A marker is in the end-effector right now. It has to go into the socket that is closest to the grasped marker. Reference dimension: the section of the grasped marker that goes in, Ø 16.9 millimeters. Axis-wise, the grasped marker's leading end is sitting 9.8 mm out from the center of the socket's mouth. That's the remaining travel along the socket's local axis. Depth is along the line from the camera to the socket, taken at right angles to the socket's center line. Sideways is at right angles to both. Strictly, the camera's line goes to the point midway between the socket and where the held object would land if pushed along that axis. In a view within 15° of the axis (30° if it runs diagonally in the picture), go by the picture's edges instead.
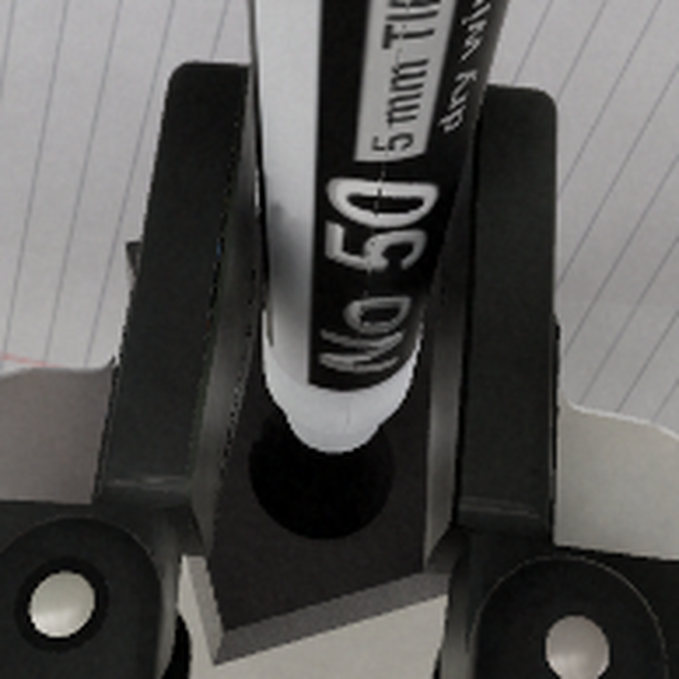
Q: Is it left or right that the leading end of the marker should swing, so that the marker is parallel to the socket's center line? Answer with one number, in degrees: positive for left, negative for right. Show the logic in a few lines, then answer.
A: Leading end at (333, 406)
50 mm back along its center line: (356, 185)
If it were straight, that would be at (409, 224)
The difference has a component of 64.5 px left
At about 11.67 px/mm, that's 64.5 / 11.67 = 5.5 mm
Its rear end leans asin(5.5 / 50) = 6° that way, so its leading end points right
Answer: 6
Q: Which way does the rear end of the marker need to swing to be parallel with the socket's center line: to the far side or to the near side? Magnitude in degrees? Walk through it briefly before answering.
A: Leading end at (333, 406)
50 mm back along its center line: (356, 185)
If it were straight, that would be at (409, 224)
The difference has a component of 18.0 px to the far side
At about 10.15 px/mm, that's 18.0 / 10.15 = 1.8 mm
Its rear end leans asin(1.8 / 50) = 2° that way, so its leading end points to the near side
Answer: 2° to the near side
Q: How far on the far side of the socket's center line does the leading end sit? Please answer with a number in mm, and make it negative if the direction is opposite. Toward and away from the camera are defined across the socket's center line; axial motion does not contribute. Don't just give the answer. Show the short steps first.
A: Leading end at (333, 406), socket at (322, 465)
Gap along the axis ≈ 9.8 mm
Pushed straight in, it lands at (324, 429)
Its miss has a component of 33.4 px to the far side
Scale that way ≈ 7.39 px/mm
Offset = 33.4 / 7.39 = 4.5 mm
Answer: 4.5
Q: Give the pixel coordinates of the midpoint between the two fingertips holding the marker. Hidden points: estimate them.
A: (357, 140)
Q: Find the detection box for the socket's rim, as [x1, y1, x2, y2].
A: [249, 394, 394, 539]
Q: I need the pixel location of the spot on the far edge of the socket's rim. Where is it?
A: (349, 401)
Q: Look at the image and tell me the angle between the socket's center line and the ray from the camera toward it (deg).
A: 16
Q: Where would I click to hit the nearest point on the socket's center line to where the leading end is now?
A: (331, 444)
